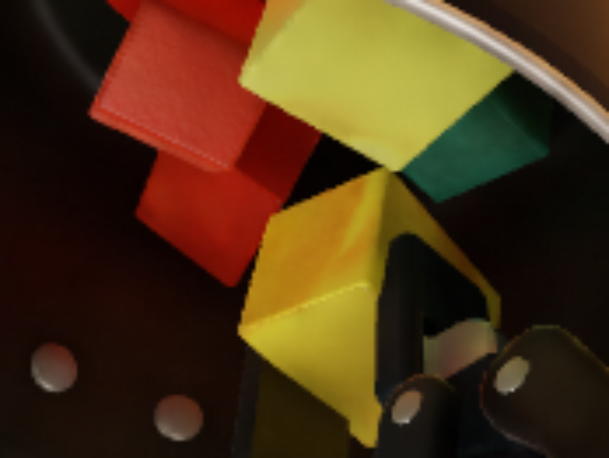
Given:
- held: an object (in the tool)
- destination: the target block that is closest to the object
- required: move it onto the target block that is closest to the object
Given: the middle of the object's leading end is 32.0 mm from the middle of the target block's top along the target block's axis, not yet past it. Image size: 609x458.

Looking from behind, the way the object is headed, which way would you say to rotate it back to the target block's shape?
Counterclockwise.
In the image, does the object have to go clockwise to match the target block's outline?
No.
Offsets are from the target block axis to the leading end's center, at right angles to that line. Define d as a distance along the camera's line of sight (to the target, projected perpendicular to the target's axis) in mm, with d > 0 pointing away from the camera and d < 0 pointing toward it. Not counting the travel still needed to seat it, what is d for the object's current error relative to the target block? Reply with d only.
2
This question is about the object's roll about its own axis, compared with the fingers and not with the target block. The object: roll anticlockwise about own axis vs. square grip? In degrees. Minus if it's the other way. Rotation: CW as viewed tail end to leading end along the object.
-7
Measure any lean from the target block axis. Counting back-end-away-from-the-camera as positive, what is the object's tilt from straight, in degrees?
-6 degrees
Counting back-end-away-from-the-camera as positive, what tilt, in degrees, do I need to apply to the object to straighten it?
6 degrees
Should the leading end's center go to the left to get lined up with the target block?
no
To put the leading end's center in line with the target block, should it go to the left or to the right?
right
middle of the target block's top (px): (447, 138)
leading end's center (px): (387, 257)
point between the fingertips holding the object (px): (362, 314)
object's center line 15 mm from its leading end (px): (377, 316)
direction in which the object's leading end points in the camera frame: [0.10, -0.74, 0.66]
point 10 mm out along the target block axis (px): (442, 173)
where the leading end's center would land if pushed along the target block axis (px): (409, 139)
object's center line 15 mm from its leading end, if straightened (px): (375, 320)
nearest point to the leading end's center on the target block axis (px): (429, 257)
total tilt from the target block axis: 6 degrees
